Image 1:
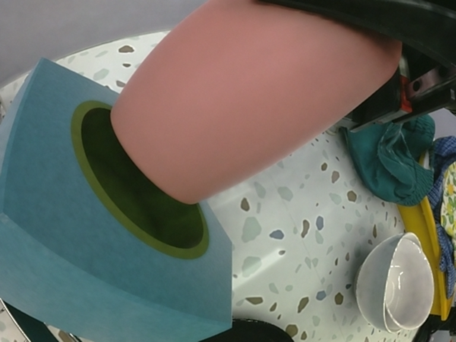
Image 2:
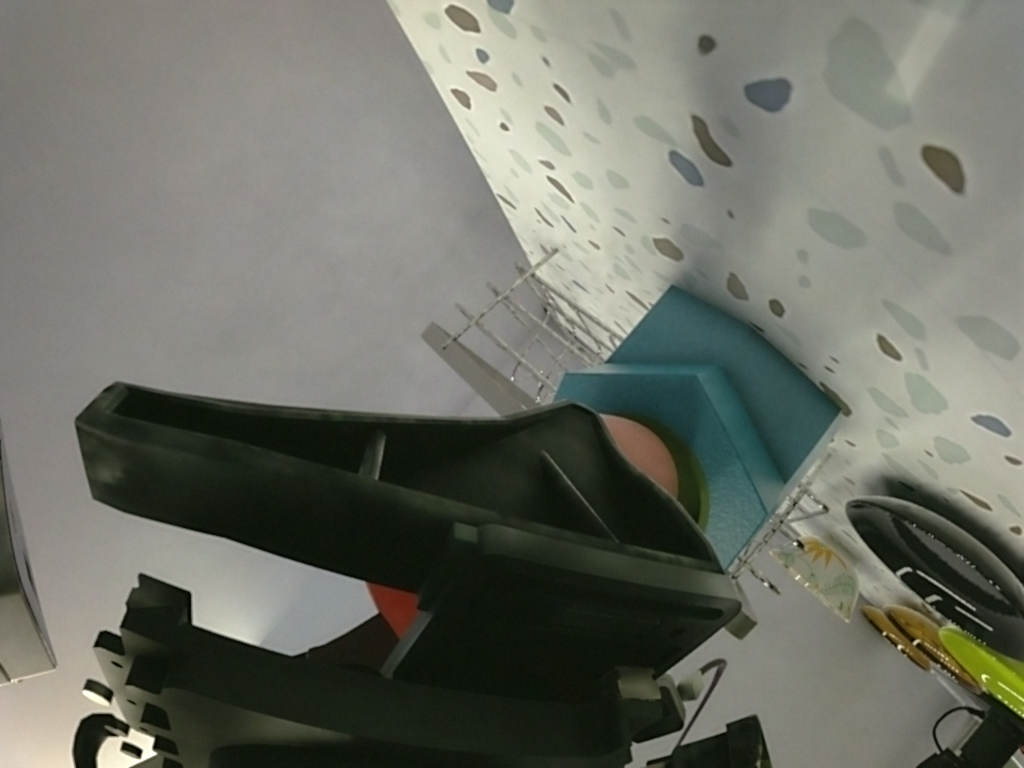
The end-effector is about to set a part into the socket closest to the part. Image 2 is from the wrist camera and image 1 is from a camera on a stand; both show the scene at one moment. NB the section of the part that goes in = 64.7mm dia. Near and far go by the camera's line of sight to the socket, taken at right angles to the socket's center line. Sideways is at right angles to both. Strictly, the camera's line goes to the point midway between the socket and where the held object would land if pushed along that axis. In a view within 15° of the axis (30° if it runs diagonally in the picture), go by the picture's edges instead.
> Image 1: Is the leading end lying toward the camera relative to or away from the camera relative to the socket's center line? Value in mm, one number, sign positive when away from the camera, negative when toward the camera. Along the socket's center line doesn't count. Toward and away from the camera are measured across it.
7.8

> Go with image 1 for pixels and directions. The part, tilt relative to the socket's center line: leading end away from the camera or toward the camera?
toward

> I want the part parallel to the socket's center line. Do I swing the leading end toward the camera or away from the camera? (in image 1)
away

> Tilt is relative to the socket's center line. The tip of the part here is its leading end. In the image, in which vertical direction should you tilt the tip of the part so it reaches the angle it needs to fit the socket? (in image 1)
Up

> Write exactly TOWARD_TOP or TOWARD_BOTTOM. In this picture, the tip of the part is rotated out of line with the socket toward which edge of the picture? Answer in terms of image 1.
TOWARD_BOTTOM

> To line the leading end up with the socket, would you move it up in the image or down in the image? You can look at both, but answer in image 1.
down

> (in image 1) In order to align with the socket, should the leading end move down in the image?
yes
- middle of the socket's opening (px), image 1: [150, 172]
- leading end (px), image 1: [154, 155]
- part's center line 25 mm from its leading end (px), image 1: [200, 115]
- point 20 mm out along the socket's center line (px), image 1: [189, 139]
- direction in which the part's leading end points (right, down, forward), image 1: [-0.77, 0.63, 0.05]
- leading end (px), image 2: [622, 479]
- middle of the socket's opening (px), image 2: [629, 496]
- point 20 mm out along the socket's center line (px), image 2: [606, 512]
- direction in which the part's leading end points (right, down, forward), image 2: [0.64, -0.10, 0.76]
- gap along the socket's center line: 3.4 mm
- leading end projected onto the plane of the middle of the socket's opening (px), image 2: [626, 477]
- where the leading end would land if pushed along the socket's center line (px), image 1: [148, 160]
